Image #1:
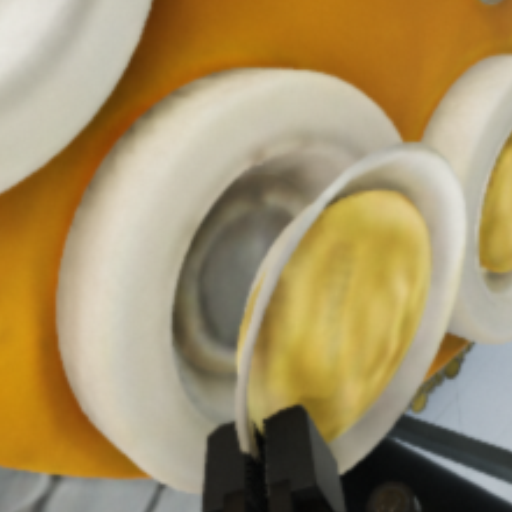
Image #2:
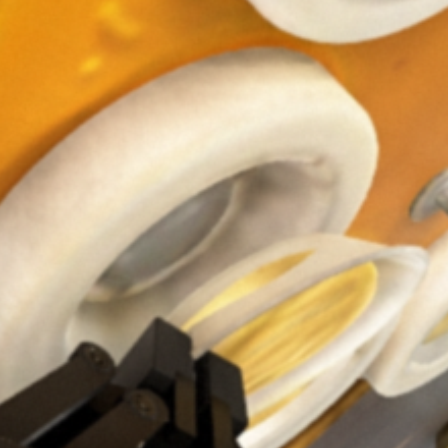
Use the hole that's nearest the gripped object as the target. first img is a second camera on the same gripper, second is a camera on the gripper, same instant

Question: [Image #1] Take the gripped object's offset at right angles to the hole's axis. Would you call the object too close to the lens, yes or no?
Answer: Yes
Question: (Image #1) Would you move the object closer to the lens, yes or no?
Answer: No
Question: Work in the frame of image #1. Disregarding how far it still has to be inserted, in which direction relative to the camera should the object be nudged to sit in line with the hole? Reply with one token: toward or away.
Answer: away
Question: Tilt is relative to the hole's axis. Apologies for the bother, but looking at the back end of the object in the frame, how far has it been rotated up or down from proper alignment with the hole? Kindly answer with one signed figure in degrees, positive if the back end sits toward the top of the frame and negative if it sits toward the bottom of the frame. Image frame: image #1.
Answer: -4°
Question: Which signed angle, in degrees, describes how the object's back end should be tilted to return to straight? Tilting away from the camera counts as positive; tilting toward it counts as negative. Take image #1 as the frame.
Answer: -6°
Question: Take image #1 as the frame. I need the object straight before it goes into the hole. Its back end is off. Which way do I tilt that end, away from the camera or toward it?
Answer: Toward the camera.
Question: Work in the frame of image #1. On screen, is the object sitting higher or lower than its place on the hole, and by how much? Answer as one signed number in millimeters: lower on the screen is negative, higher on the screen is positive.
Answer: +1.1 mm
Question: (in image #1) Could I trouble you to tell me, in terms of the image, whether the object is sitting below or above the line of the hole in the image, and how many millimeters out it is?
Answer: Above, 1.1 mm
